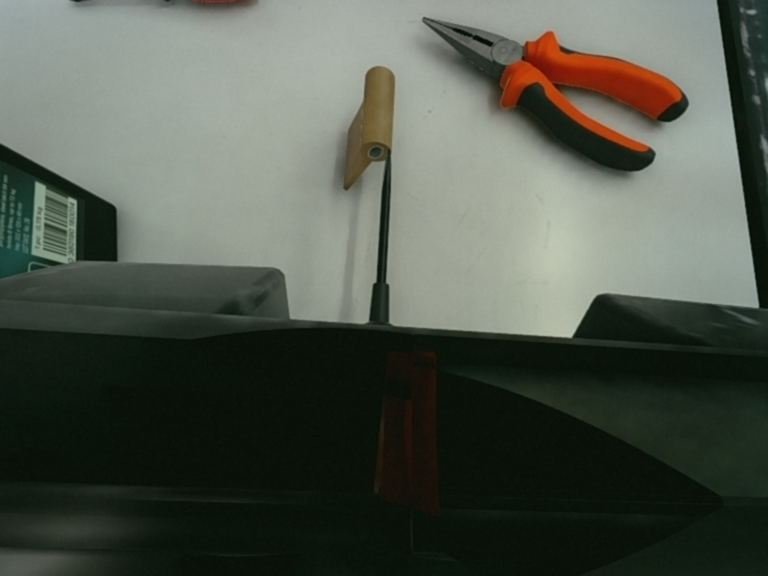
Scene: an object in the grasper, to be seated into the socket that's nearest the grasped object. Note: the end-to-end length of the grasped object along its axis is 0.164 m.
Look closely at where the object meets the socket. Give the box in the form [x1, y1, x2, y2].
[350, 120, 450, 220]
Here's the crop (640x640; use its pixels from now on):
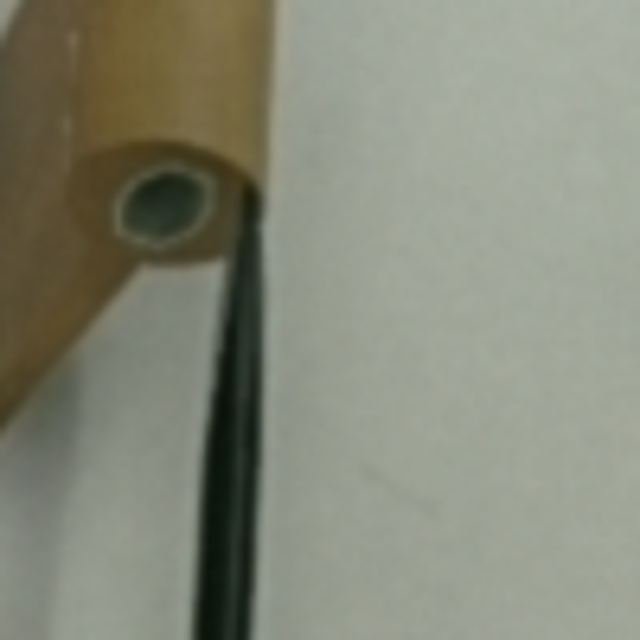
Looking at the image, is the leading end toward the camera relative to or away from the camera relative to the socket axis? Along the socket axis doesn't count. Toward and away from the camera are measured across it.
toward
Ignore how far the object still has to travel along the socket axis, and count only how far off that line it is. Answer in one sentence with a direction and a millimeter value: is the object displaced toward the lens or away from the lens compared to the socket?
It is displaced 4 mm toward the lens.
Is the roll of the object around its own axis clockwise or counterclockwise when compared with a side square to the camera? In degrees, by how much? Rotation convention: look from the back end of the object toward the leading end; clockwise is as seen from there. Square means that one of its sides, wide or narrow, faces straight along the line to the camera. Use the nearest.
Can't tell exactly from this view: probably between 35 degrees clockwise and 7 degrees clockwise. I'd look again from closer, or from another side.
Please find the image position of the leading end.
(245, 200)
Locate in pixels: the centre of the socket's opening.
(164, 207)
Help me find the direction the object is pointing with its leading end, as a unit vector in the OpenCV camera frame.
[0.05, -0.98, 0.20]
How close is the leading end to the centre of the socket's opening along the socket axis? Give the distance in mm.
2 mm
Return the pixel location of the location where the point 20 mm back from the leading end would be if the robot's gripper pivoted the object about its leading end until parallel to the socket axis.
(232, 438)
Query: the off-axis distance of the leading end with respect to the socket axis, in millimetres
7 mm
